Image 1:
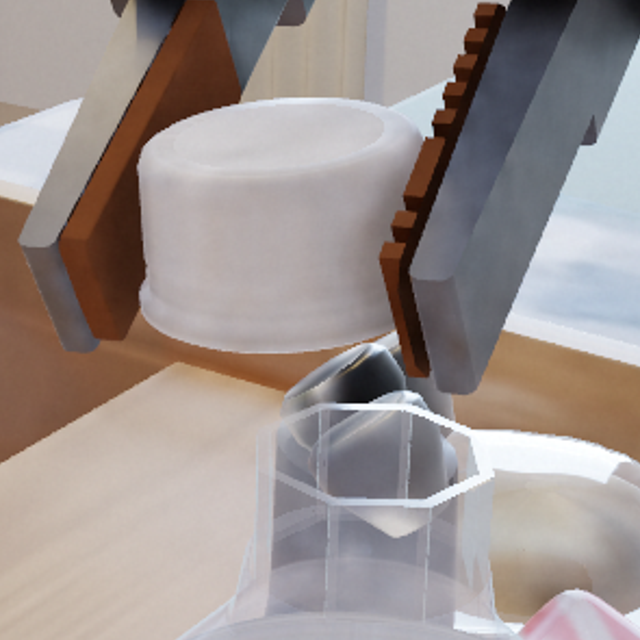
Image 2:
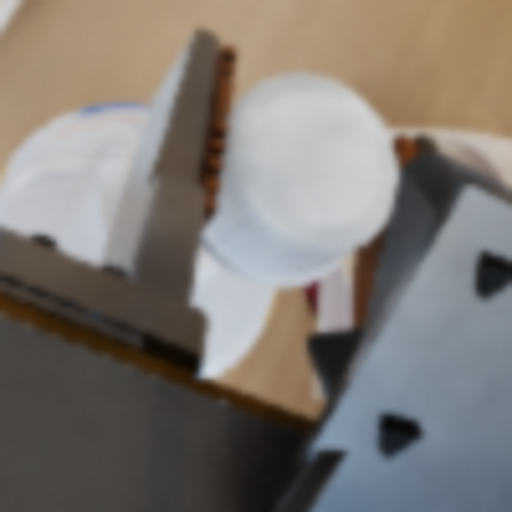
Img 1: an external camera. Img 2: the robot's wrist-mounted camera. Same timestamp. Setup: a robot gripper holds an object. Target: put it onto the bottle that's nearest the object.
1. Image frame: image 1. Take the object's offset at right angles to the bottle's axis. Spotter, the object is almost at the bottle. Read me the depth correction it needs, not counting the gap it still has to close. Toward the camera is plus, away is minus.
+5.3 mm

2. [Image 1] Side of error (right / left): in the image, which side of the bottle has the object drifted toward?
Left

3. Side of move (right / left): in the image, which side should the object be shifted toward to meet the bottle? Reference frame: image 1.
Right

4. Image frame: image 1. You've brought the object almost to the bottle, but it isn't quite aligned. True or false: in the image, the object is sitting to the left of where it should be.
True

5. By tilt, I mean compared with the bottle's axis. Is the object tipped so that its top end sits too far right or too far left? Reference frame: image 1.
left

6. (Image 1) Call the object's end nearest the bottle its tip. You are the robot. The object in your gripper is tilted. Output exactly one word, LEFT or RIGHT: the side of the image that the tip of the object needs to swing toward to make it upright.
LEFT
